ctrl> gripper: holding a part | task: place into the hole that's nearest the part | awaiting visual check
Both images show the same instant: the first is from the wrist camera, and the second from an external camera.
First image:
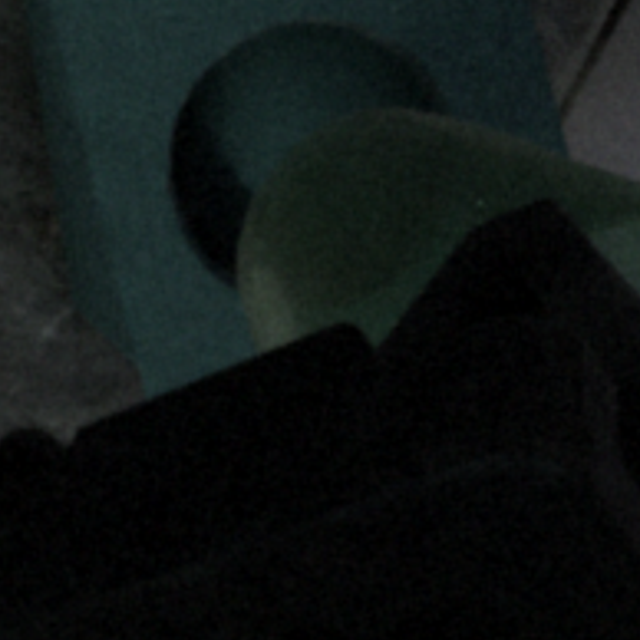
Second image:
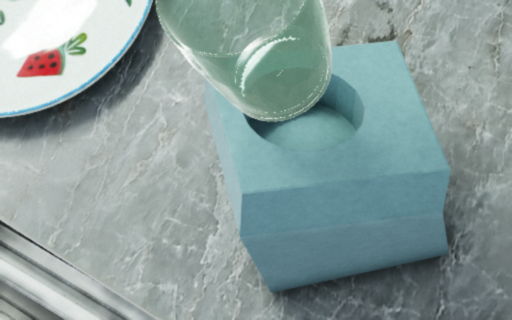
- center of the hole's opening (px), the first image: (317, 162)
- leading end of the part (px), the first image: (366, 235)
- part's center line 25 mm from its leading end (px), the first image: (418, 283)
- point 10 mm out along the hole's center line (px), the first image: (320, 164)
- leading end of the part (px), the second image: (280, 74)
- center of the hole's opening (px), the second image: (303, 107)
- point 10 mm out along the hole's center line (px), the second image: (304, 94)
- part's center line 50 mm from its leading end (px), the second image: (255, 28)
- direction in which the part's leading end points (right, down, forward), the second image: [0.27, 0.44, 0.86]
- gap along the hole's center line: 3.12 cm
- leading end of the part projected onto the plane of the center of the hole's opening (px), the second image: (277, 116)
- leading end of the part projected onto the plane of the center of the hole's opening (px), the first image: (352, 221)
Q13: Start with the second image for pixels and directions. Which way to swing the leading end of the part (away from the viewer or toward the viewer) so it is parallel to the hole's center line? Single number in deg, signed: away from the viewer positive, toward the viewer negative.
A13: -20
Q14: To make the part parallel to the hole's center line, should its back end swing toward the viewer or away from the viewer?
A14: away
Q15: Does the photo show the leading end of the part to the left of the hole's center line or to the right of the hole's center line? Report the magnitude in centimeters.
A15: left, 1.43 cm
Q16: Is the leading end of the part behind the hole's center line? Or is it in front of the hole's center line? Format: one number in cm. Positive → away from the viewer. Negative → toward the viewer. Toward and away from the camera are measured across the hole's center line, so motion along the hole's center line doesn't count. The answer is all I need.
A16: -0.87
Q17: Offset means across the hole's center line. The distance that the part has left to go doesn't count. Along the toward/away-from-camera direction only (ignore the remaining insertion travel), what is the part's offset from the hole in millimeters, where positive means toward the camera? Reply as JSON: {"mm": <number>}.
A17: {"mm": 8.7}
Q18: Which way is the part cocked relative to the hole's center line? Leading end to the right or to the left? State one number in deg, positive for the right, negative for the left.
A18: 17
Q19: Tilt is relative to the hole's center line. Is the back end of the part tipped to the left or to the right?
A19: left
